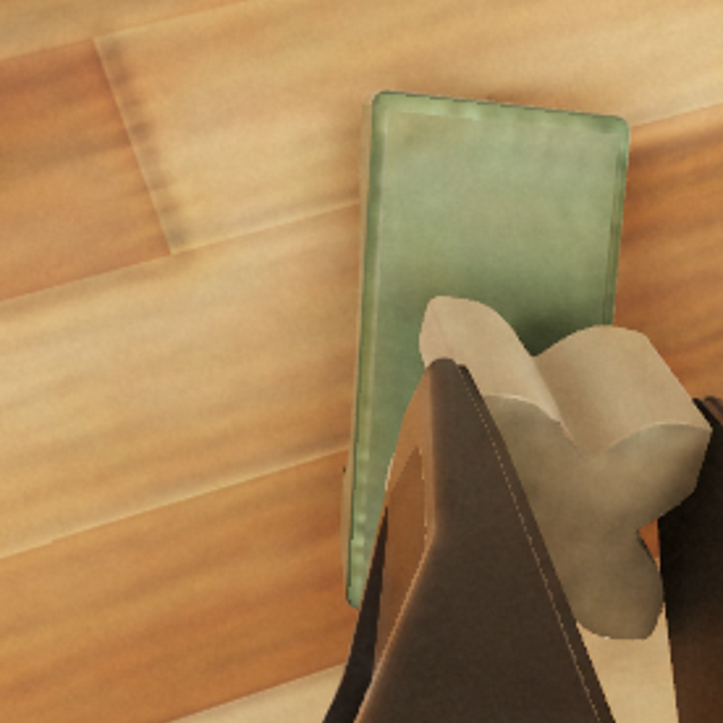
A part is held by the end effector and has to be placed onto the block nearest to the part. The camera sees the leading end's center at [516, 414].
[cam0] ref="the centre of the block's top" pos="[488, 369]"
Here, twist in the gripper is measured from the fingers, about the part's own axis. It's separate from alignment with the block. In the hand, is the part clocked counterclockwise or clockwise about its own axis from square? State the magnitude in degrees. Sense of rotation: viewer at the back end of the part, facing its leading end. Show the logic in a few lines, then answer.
Across its leading end, its midline runs from [404, 397] to [621, 430]
Square in the fingers, that would run from [403, 400] to [621, 428]
So it's rolled about 1° clockwise
Answer: clockwise, 1°
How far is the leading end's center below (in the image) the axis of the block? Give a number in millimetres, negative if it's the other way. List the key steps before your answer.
Leading end at [516, 414], block at [488, 369]
Gap along the axis ≈ 15.9 mm
Pushed straight on, it lands at [496, 386]
Its miss has a component of 17.5 px toward the bottom of the picture
Scale that way ≈ 8.29 px/mm
Offset = 17.5 / 8.29 = 2.1 mm
Answer: 2.1
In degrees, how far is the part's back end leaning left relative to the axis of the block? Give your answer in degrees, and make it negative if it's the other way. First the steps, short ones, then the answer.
Leading end at [516, 414]
20 mm back along its center line: [555, 500]
If it were straight, that would be at [546, 459]
The difference has a component of 8.8 px right
At about 10.41 px/mm, that's 8.8 / 10.41 = 0.8 mm
Its back end leans asin(0.8 / 20) = 2° that way, so its leading end points left
Answer: -2
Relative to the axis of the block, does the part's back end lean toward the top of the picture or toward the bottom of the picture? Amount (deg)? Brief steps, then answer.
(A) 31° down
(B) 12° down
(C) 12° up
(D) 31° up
Leading end at [516, 414]
20 mm back along its center line: [555, 500]
If it were straight, that would be at [546, 459]
The difference has a component of 43.5 px toward the bottom of the picture
At about 10.1 px/mm, that's 43.5 / 10.1 = 4.3 mm
Its back end leans asin(4.3 / 20) = 12° that way, so its leading end points toward the top of the picture
Answer: B
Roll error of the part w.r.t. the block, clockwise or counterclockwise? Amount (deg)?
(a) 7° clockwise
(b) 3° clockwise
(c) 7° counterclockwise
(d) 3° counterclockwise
a
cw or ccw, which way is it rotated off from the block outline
cw
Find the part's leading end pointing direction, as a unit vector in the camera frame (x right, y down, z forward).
[-0.31, -0.43, 0.85]
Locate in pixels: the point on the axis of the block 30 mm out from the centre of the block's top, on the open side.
[526, 424]
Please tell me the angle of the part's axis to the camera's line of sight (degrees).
27°
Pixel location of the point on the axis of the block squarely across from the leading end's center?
[506, 396]
